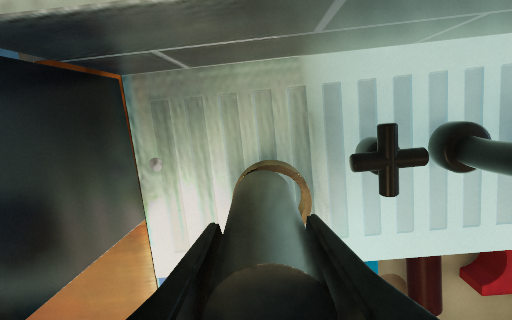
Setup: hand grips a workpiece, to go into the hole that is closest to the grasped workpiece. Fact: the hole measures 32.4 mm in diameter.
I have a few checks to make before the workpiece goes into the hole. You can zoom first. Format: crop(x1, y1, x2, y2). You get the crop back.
crop(110, 70, 360, 320)
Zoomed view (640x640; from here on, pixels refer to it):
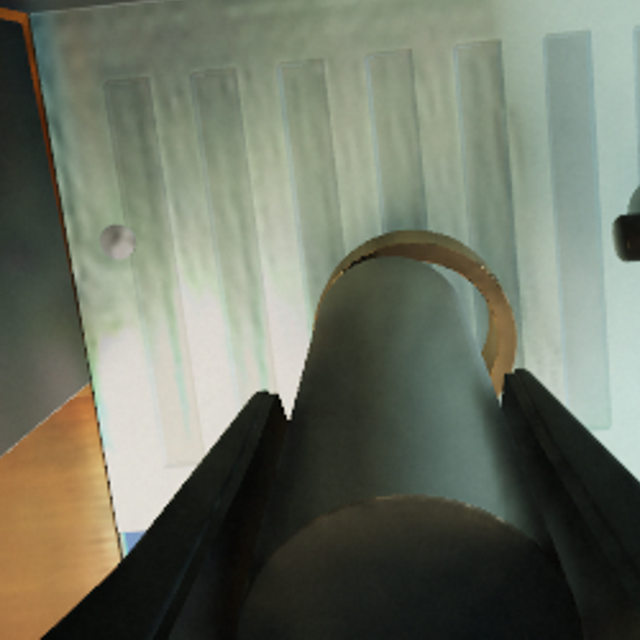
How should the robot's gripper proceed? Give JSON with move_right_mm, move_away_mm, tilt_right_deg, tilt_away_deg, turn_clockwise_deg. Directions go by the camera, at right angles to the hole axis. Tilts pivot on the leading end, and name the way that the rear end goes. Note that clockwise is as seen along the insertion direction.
{"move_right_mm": 4.3, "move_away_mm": 3.7, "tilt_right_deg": -1, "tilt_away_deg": -1, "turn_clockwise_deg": 0}
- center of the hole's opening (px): (414, 343)
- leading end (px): (391, 329)
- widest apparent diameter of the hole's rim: 166 px
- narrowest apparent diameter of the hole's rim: 158 px
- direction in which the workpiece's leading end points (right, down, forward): [0.01, -0.18, 0.98]
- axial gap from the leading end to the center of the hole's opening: 1.9 mm
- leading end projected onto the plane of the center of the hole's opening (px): (391, 326)
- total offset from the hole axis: 5.7 mm
